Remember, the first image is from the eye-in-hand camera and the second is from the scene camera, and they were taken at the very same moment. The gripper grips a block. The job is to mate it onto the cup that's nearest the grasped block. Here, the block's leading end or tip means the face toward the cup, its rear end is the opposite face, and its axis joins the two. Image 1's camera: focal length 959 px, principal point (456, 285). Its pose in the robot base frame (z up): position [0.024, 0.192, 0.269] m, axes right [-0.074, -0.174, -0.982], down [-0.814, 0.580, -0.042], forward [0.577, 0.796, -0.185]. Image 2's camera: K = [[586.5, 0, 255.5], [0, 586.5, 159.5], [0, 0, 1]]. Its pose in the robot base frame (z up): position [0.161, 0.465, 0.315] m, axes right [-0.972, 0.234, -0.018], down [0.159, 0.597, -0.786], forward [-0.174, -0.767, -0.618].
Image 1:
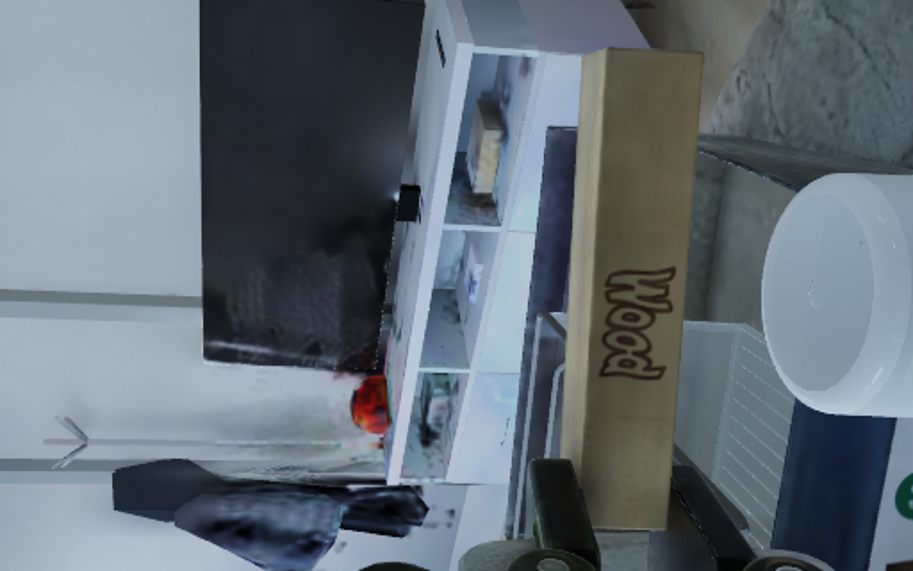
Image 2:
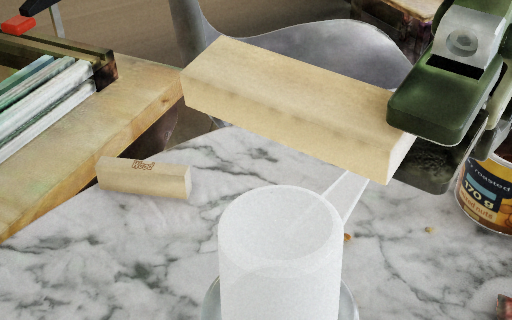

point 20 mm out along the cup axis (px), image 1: (712, 287)
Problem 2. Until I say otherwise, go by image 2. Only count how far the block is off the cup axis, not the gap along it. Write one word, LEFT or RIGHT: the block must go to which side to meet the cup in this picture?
LEFT
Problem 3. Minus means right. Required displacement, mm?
4.8 mm
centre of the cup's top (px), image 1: (813, 292)
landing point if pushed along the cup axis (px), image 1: (856, 295)
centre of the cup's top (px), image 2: (280, 221)
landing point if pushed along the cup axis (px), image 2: (294, 197)
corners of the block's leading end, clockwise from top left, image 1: (665, 58), (705, 50), (668, 532), (636, 473)
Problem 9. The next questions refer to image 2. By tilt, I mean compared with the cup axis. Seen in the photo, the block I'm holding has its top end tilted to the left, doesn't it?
Yes
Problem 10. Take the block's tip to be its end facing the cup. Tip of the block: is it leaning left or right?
Right.
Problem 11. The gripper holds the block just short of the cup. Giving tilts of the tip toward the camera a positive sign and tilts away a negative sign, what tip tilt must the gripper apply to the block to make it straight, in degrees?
+9°
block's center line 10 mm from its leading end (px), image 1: (606, 285)
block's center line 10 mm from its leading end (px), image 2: (296, 97)
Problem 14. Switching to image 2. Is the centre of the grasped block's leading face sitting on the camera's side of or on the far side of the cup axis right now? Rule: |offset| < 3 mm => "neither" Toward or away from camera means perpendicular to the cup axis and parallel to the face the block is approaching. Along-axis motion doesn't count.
far side
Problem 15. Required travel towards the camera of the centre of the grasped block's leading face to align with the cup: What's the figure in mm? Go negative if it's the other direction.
12.5
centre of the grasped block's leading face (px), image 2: (296, 120)
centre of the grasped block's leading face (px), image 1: (666, 287)
